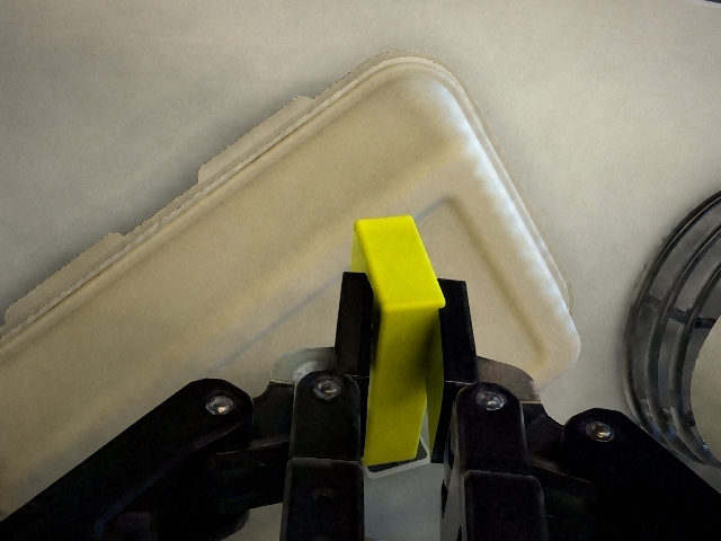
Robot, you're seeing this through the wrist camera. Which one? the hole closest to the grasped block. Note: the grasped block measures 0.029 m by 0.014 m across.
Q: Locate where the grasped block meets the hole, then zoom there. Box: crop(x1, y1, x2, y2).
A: crop(200, 201, 540, 541)
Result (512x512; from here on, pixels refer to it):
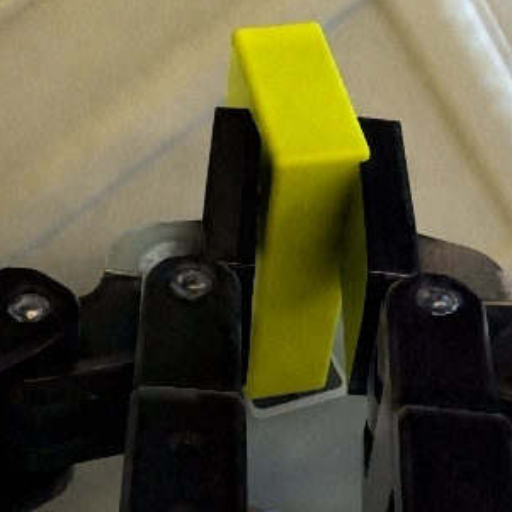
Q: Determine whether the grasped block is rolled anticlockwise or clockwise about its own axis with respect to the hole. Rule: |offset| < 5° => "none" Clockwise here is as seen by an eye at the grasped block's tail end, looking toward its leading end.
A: Clockwise
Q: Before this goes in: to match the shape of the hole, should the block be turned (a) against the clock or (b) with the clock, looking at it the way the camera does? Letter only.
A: a
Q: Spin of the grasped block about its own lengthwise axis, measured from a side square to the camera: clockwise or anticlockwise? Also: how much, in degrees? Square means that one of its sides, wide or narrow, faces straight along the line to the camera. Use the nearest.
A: Anticlockwise, 19.3°
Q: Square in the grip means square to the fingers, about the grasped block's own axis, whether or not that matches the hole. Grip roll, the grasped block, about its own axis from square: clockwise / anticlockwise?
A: Anticlockwise
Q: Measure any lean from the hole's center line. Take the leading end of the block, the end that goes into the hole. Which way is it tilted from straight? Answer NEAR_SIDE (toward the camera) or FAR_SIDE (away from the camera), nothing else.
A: FAR_SIDE
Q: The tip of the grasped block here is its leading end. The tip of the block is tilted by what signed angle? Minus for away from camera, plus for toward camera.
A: -3.3°
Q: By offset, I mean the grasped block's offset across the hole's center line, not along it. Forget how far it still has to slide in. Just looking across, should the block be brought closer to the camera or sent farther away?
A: farther away
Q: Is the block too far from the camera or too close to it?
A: Too close to the camera, by 1.5 mm.
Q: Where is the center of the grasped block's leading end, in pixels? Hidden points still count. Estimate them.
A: [266, 327]
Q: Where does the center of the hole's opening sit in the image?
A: [266, 329]
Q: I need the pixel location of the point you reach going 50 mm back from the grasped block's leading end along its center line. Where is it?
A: [293, 127]
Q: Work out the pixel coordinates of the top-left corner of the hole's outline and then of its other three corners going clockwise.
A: [193, 276], [275, 256], [345, 386], [256, 411]
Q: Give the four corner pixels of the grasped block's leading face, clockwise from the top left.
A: [211, 268], [285, 259], [326, 391], [245, 403]
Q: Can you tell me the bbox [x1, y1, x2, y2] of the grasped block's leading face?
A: [211, 259, 326, 403]
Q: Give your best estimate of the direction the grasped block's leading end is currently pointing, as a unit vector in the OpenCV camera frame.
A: [-0.07, 0.72, 0.69]
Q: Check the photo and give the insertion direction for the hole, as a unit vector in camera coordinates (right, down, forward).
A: [-0.07, 0.76, 0.65]
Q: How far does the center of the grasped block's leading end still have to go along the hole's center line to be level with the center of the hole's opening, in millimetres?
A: 2.3 mm
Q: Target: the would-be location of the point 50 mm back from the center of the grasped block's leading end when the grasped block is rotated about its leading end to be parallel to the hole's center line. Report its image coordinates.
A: [293, 114]
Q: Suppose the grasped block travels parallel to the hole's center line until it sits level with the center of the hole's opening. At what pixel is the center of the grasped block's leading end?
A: [265, 336]
